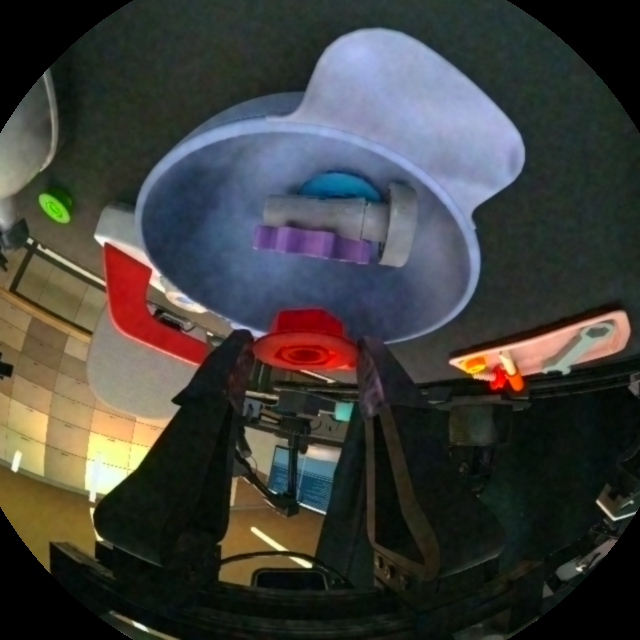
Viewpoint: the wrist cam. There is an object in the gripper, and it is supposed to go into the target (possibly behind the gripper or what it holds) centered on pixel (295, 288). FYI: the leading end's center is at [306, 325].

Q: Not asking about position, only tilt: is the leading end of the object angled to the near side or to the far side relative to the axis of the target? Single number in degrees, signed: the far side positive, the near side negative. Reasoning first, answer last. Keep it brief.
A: Leading end at [306, 325]
10 mm back along its center line: [305, 350]
If it were straight, that would be at [301, 351]
The difference has a component of 0.8 px to the near side
At about 0.73 px/mm, that's 0.8 / 0.73 = 1.1 mm
Its tail end leans asin(1.1 / 10) = 6° that way, so its leading end points to the far side
So: 6
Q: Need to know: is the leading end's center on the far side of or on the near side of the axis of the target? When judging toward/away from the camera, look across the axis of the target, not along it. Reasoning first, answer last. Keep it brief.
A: Leading end at [306, 325], target at [295, 288]
Gap along the axis ≈ 8.8 mm
Pushed straight in, it lands at [310, 303]
Its miss has a component of 11.4 px to the far side
Scale that way ≈ 1.23 px/mm
Offset = 11.4 / 1.23 = 9.3 mm
So: Far side
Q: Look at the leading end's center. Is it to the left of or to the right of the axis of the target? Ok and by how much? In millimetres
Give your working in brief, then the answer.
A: Leading end at [306, 325], target at [295, 288]
Gap along the axis ≈ 8.8 mm
Pushed straight in, it lands at [310, 303]
Its miss has a component of 18.5 px right
Scale that way ≈ 2.75 px/mm
Offset = 18.5 / 2.75 = 6.7 mm
So: Right, 6.7 mm
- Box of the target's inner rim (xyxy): [143, 135, 468, 343]
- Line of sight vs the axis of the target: 62°
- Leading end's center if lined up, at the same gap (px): [289, 311]
